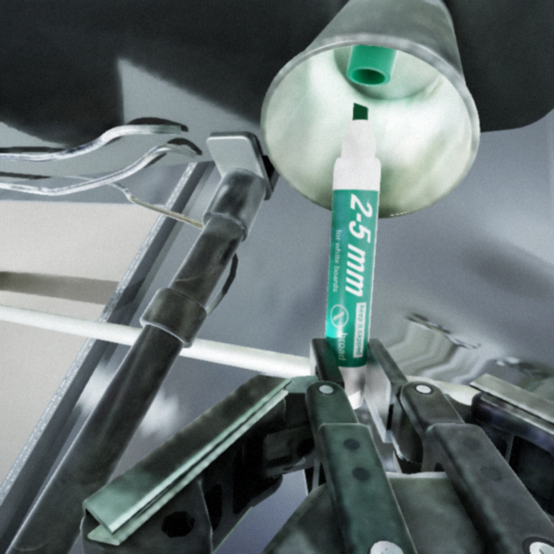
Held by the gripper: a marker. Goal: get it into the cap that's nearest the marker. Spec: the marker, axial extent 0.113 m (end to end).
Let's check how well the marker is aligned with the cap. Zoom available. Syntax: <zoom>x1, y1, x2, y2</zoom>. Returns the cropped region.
<zoom>250, 0, 460, 210</zoom>
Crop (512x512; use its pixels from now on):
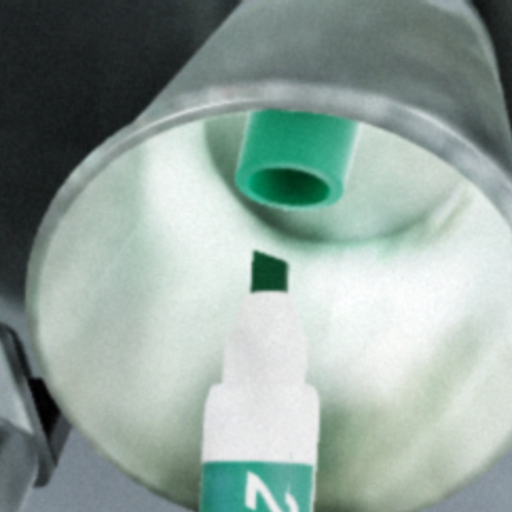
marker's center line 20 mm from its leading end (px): (258, 390)
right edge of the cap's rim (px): (330, 194)

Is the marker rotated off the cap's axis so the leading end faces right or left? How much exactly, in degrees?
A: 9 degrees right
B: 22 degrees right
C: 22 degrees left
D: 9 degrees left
D
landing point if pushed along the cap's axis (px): (283, 172)

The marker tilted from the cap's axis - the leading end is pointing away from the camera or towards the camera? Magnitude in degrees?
7 degrees towards
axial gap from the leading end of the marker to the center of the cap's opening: 11 mm

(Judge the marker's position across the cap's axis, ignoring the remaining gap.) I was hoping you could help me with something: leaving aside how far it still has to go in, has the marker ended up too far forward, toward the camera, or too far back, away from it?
forward

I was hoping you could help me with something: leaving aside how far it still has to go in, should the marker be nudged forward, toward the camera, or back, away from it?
back
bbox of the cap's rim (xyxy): [247, 167, 330, 205]
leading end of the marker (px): (267, 250)
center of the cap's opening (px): (288, 187)
